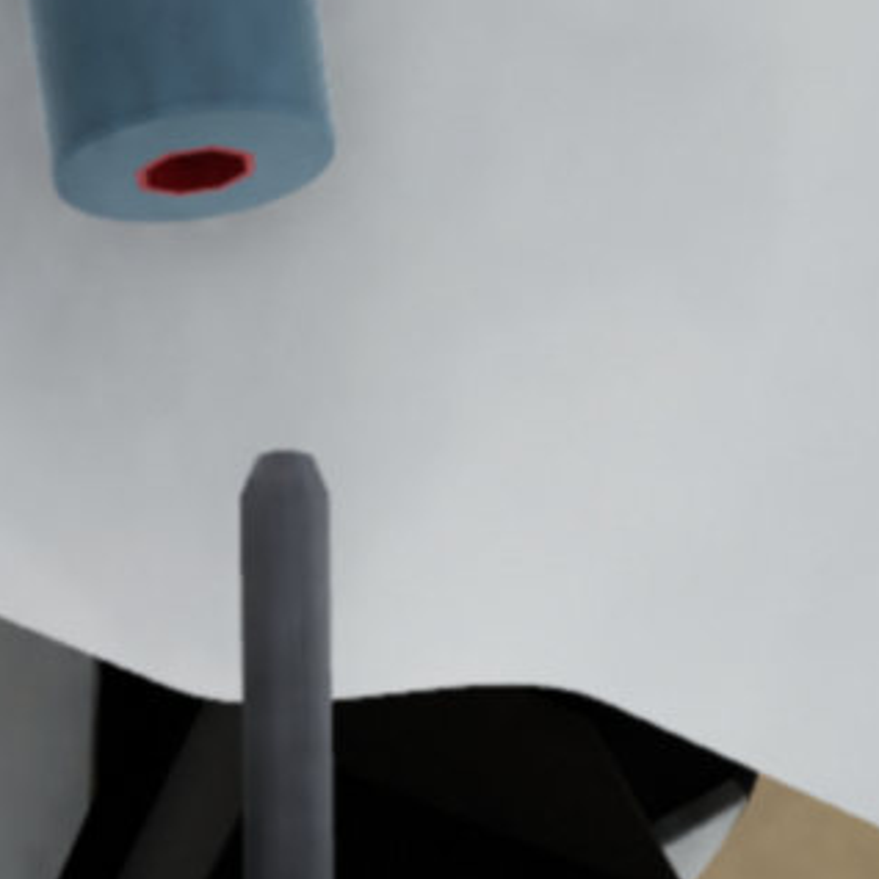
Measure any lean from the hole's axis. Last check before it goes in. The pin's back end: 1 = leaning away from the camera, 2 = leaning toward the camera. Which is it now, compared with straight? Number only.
2
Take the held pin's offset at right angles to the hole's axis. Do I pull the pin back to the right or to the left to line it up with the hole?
left
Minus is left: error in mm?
4.3 mm
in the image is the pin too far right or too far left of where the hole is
too far right
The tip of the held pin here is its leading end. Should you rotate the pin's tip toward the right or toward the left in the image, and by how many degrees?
Toward the left, 8°
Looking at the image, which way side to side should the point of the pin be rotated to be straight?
Left
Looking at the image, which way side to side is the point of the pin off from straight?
Right
